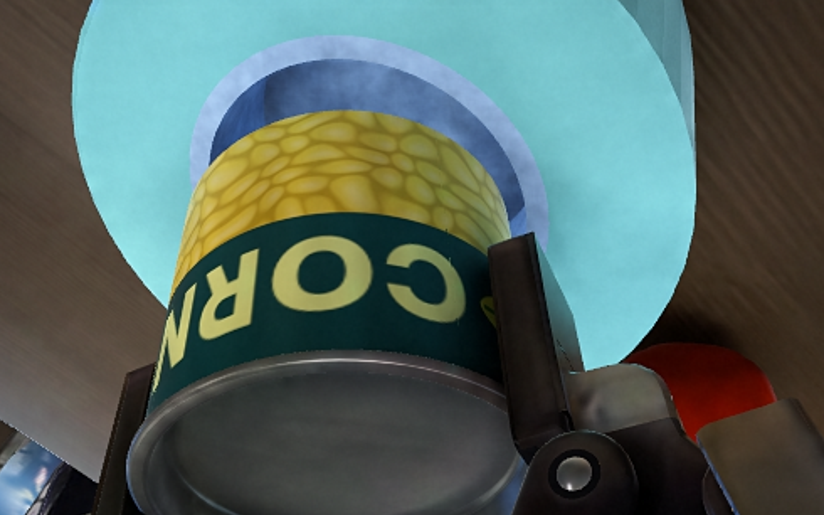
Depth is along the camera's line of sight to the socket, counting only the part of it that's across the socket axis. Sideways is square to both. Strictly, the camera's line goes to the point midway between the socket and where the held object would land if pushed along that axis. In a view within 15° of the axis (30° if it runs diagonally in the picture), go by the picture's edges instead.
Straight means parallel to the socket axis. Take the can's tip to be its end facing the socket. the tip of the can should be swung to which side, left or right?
right

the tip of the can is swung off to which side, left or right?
left

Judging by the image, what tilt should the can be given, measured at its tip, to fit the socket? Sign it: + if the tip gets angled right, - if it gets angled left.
17°
